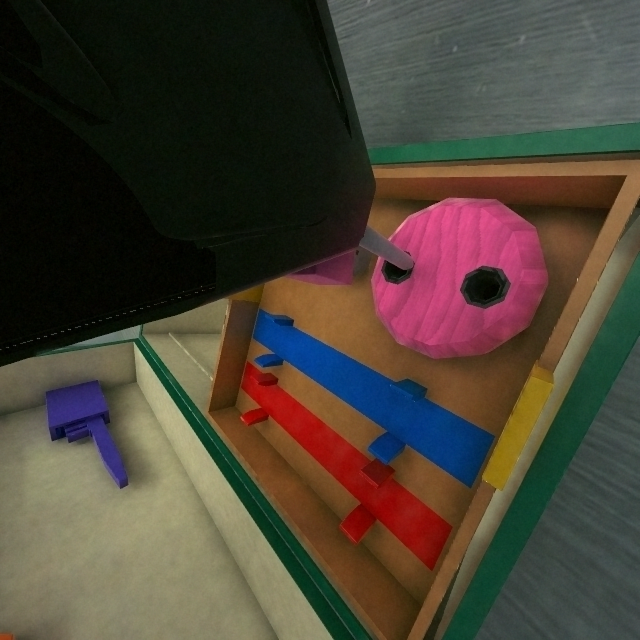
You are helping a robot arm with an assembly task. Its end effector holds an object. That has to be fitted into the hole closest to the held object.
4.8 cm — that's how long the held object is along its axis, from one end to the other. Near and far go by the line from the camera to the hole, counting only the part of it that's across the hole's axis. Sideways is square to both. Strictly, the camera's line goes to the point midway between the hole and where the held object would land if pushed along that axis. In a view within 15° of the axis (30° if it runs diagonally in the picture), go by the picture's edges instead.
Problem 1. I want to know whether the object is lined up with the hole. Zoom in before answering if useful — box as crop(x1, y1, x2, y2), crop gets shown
crop(350, 180, 480, 310)
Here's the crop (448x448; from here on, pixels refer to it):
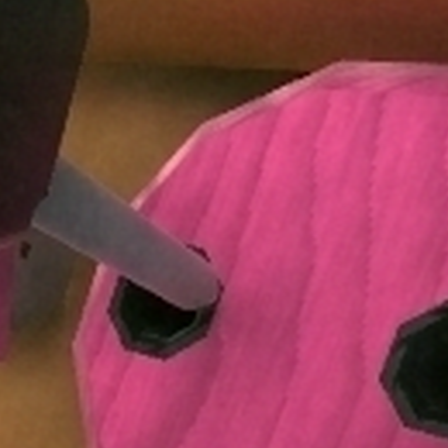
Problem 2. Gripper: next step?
Swing the object's tail end 2° toward the bottom of the picture and 4° further from the camera, pivoting on its leading end. Shift the object 2 mm toward the bottom of the picture and 4 mm further from the camera. Then slide it straight in.
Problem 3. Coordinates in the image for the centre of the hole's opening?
(162, 300)
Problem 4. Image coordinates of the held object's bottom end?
(208, 294)
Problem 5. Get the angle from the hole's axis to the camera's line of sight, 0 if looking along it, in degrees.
28°
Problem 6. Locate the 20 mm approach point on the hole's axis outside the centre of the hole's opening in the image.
(40, 248)
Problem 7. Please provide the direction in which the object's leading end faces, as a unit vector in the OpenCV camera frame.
[0.59, 0.03, 0.80]
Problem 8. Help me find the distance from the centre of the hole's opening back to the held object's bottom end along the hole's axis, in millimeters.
2 mm
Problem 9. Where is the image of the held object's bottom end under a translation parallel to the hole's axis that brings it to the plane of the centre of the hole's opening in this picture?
(216, 298)
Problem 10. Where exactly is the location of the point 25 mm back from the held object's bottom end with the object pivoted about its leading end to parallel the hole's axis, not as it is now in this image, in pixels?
(49, 218)
